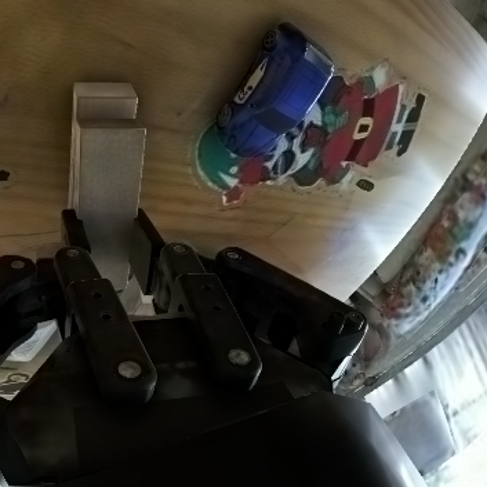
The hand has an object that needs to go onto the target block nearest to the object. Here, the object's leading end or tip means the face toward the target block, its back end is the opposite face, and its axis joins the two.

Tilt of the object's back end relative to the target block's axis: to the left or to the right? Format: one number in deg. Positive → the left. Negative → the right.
-5

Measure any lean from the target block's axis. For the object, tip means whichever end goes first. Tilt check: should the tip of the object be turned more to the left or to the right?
right

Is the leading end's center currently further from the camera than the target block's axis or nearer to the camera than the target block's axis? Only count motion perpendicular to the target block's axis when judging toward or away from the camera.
further

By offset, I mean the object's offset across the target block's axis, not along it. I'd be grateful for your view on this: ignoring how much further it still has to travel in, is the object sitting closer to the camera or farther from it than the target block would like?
farther

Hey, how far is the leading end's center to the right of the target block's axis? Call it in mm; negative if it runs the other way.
-2.4

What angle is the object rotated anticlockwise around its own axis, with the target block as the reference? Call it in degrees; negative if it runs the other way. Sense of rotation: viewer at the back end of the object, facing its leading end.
0

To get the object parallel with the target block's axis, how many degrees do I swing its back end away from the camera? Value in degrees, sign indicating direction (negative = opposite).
14

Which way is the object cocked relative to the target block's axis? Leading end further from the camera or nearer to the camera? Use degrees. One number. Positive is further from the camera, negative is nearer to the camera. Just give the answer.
14

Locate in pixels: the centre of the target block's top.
x=100, y=172

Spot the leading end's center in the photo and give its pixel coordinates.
x=101, y=202

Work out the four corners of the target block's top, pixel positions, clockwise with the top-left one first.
x=76, y=96, x=139, y=97, x=117, y=230, x=68, y=231

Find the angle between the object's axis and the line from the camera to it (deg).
30 deg

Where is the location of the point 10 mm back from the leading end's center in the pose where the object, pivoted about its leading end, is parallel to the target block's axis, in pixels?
x=104, y=218

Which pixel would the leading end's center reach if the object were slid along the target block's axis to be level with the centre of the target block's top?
x=97, y=183
